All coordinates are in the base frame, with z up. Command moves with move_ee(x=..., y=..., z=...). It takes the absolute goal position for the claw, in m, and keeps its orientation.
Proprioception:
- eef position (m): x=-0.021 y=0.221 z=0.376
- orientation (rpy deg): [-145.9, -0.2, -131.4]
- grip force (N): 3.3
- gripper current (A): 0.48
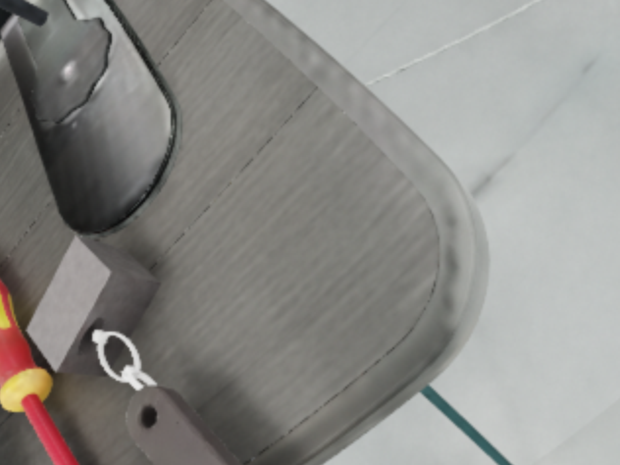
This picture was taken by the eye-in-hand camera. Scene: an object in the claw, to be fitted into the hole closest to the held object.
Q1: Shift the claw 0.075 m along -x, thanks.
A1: move_ee(x=-0.096, y=0.221, z=0.376)
